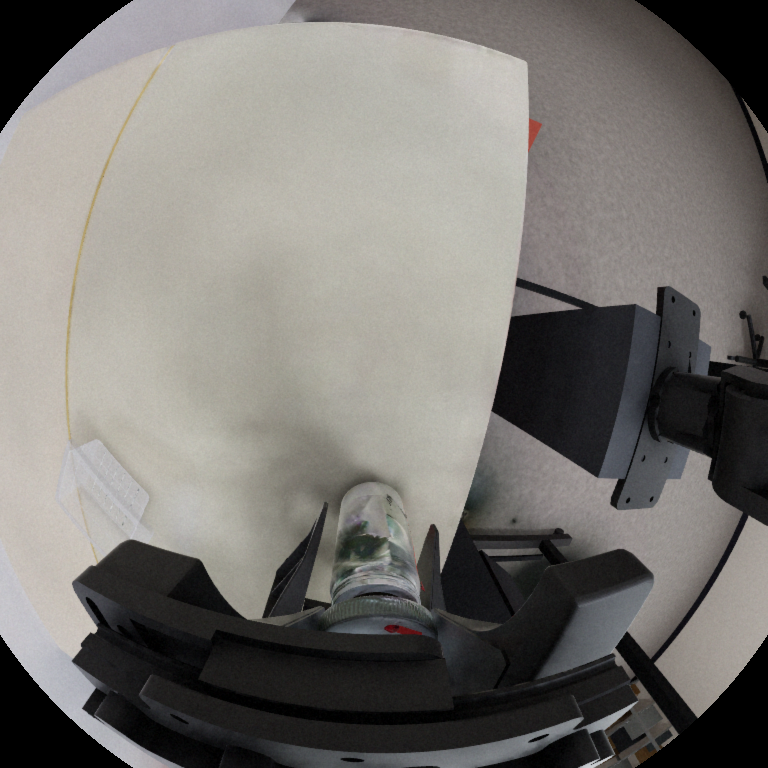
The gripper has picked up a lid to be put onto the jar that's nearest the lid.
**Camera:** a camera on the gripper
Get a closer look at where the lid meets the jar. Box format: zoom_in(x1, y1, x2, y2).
zoom_in(270, 520, 440, 690)
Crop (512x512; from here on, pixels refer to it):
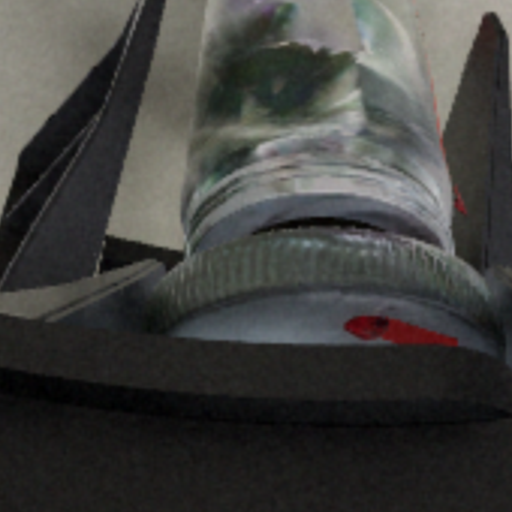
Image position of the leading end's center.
(320, 331)
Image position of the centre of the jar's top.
(319, 279)
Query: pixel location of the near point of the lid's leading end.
(315, 223)
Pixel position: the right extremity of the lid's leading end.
(497, 318)
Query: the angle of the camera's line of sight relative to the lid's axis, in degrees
55°
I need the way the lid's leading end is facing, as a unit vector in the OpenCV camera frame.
[-0.05, -0.18, 0.98]
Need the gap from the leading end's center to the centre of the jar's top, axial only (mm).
19.2 mm
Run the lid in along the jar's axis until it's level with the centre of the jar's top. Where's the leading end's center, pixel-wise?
(316, 244)
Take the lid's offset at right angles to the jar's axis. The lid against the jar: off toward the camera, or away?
toward the camera
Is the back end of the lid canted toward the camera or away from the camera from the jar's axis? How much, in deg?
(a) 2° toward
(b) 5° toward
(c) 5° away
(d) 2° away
d
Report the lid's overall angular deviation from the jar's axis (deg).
2°
